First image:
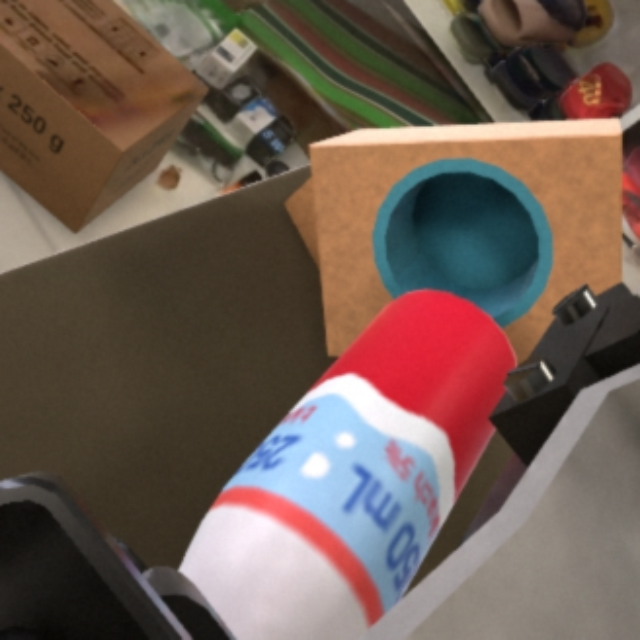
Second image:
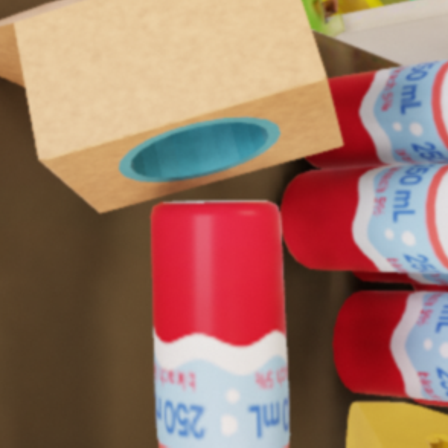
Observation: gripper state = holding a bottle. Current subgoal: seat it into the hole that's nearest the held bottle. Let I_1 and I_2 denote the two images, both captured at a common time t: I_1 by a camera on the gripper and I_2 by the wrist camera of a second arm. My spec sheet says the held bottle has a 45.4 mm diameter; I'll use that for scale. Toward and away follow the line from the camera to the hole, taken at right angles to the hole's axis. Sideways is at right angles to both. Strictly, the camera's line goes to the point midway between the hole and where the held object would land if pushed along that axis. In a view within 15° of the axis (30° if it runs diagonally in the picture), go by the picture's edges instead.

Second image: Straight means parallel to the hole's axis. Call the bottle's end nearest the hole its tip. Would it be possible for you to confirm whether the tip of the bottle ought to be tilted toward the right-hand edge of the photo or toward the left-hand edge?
It ought to be tilted toward the left-hand edge.
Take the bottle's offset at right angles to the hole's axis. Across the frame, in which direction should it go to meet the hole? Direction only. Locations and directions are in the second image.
left
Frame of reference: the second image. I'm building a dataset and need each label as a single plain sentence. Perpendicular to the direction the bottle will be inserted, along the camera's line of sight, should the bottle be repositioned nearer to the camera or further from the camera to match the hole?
It should be repositioned nearer to the camera.
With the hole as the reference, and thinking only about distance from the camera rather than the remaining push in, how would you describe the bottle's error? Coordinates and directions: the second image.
Further from the camera than the target
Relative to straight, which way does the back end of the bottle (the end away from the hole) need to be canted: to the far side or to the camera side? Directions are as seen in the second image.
Camera side
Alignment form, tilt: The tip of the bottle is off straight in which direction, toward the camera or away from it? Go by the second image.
The tip is off straight by 17° toward the camera.
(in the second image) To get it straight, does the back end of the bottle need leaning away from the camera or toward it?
Toward the camera
